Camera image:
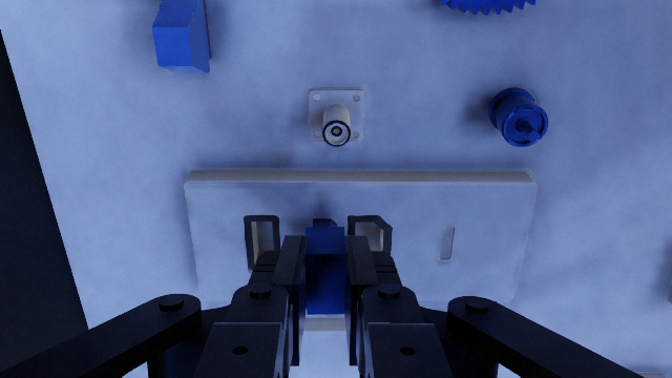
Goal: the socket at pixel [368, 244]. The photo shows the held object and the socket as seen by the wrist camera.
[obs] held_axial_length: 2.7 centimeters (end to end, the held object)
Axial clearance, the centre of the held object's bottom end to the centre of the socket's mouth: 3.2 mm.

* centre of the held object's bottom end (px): [325, 240]
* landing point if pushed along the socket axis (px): [325, 235]
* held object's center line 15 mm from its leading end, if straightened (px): [324, 266]
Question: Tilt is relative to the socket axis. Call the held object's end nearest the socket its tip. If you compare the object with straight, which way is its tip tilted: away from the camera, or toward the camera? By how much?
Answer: Away from the camera, 5 degrees
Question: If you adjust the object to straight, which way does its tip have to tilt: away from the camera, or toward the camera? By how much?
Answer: Toward the camera, 5 degrees
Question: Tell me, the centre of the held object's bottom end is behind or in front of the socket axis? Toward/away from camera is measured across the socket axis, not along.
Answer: in front
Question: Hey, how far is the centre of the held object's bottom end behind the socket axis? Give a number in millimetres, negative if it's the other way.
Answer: -4.6
